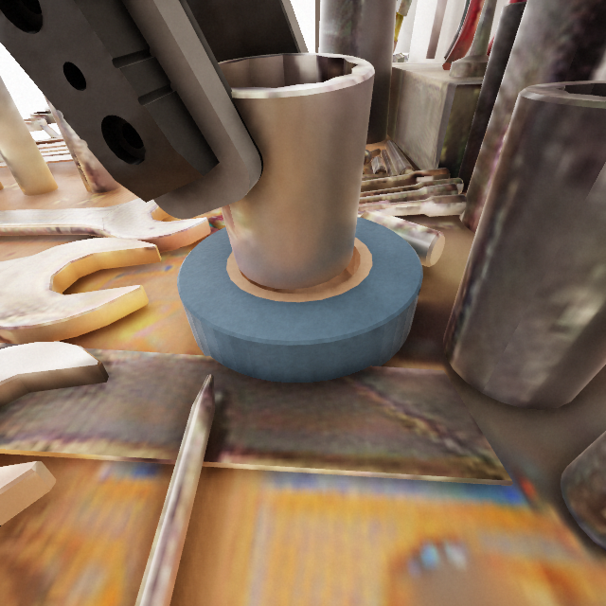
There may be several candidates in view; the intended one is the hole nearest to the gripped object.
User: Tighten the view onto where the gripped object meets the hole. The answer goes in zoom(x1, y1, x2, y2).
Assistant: zoom(120, 80, 480, 440)
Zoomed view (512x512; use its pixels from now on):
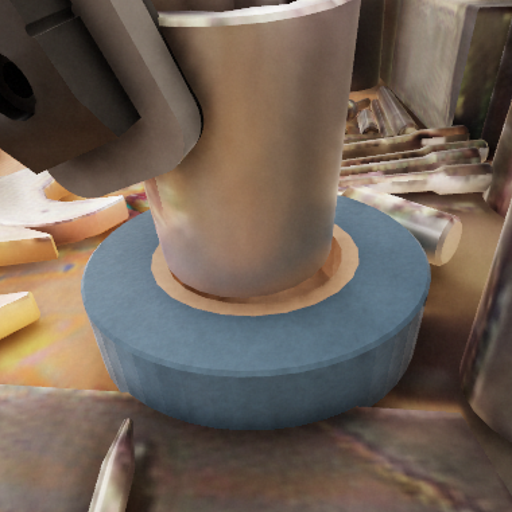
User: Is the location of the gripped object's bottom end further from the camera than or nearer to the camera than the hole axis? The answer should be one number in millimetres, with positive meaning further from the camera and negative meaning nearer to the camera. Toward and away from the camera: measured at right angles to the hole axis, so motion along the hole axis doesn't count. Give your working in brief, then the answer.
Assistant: Bottom at (247, 240), hole at (254, 252)
Gap along the axis ≈ 4.0 mm
Pushed straight in, it lands at (248, 258)
Its miss has a component of 5.9 px nearer to the camera
Scale that way ≈ 2.58 px/mm
Offset = 5.9 / 2.58 = 2.3 mm
So: -2.3
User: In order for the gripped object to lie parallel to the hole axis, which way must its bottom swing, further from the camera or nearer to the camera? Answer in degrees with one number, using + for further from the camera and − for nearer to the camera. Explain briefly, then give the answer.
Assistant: If it were straight, the gripped object would be seen about 61° from end-on
It's seen about 54° from end-on
Its upper end leans 61 - 54 = 7° nearer to the camera, so its bottom points further from the camera
So: -7
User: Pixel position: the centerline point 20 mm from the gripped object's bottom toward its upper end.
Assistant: (239, 139)
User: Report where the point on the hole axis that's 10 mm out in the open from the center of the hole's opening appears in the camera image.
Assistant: (252, 206)
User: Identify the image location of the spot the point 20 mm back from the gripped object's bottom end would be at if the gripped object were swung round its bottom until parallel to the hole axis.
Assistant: (240, 133)
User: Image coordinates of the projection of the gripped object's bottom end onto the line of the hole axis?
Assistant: (253, 234)
